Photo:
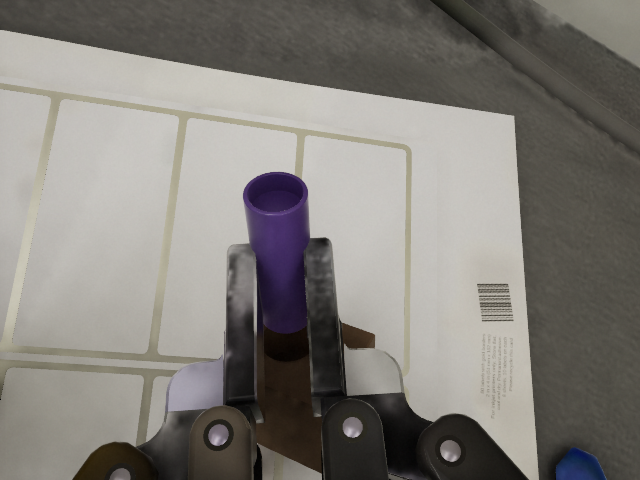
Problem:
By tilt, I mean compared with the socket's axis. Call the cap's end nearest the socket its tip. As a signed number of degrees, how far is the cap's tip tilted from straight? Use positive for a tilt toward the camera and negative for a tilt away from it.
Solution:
-8.9°
